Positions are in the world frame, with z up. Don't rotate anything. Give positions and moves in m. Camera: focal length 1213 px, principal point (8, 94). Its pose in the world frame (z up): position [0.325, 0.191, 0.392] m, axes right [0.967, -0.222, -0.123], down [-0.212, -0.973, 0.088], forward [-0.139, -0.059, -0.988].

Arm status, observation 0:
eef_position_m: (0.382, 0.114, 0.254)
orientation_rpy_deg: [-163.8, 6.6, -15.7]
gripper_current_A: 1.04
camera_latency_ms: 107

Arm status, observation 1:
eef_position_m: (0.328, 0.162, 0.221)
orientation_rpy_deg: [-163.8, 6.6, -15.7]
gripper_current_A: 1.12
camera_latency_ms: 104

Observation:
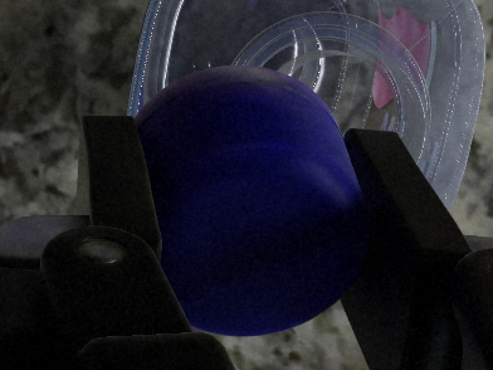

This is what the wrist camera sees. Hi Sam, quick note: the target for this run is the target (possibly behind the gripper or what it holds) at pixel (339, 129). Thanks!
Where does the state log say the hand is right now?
(0.328, 0.162, 0.221)

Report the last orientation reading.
[-163.8, 6.6, -15.7]

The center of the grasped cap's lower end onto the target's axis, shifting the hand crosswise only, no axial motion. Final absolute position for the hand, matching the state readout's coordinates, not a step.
(0.345, 0.162, 0.221)

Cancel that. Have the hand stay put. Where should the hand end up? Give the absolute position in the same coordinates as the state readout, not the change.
(0.328, 0.162, 0.221)

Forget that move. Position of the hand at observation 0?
(0.382, 0.114, 0.254)
